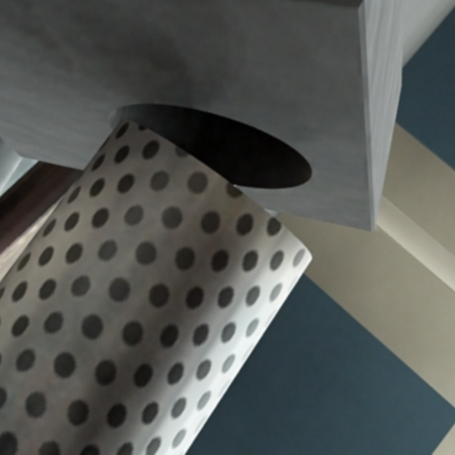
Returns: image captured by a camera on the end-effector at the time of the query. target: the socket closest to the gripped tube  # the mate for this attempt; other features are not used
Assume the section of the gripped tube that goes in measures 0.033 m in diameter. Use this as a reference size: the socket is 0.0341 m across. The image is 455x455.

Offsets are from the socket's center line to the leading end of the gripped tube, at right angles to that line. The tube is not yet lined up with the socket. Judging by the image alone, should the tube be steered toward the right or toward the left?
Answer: Toward the left

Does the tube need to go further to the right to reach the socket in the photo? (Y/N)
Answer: N

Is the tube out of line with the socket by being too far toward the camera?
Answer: Yes

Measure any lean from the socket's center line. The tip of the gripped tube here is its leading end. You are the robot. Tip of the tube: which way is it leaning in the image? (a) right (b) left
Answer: a

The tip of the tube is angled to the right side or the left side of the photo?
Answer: It is angled to the right side.

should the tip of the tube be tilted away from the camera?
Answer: yes

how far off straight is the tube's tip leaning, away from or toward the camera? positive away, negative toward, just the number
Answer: -8°
